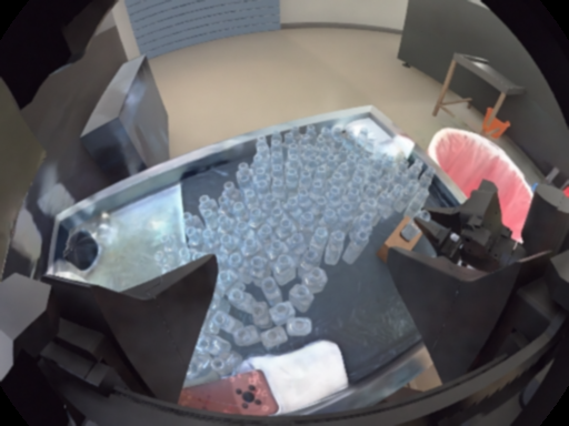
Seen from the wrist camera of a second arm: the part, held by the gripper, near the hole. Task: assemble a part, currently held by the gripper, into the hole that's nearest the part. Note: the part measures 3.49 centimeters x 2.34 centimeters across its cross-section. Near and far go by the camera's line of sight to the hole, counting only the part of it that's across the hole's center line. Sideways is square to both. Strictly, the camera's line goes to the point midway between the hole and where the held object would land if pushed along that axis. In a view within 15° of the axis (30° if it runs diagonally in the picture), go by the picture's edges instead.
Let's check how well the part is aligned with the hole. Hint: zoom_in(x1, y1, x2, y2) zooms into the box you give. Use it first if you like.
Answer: zoom_in(340, 160, 460, 280)
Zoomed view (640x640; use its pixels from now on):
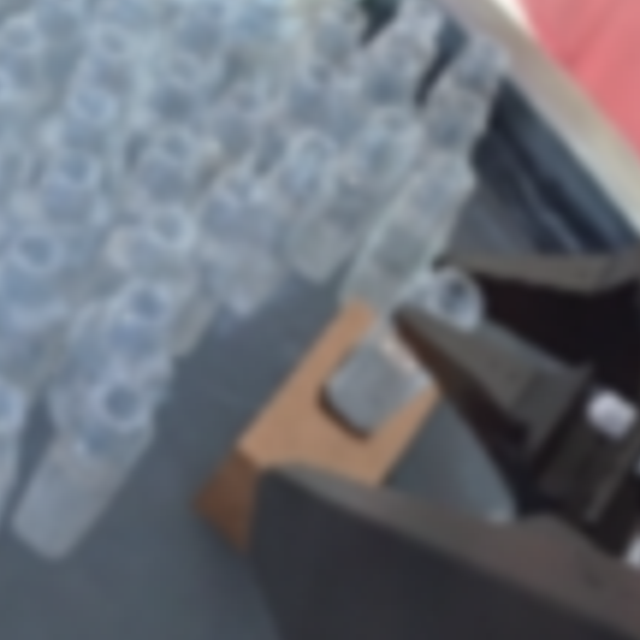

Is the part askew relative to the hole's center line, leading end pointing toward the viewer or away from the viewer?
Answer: away

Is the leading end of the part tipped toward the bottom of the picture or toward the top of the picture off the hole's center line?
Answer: up

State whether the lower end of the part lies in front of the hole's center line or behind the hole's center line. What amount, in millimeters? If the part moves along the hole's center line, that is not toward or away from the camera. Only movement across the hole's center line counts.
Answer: Unclear from this view: probably between 6.0 mm in front and 5.0 mm behind. A closer look or another angle would help.

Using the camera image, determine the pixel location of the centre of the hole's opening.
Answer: [363, 391]

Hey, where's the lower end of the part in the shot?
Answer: [371, 381]

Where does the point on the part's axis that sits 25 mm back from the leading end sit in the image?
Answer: [393, 359]

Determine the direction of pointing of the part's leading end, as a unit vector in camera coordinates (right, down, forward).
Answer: [0.21, 0.35, 0.91]

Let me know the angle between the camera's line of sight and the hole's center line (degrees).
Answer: 39 deg

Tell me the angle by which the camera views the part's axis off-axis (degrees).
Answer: 24 deg

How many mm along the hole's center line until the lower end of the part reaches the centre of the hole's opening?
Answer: Can't tell exactly at this size: about 0 to 44 mm. A closer look would settle it.

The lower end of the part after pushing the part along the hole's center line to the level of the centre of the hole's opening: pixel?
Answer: [362, 391]
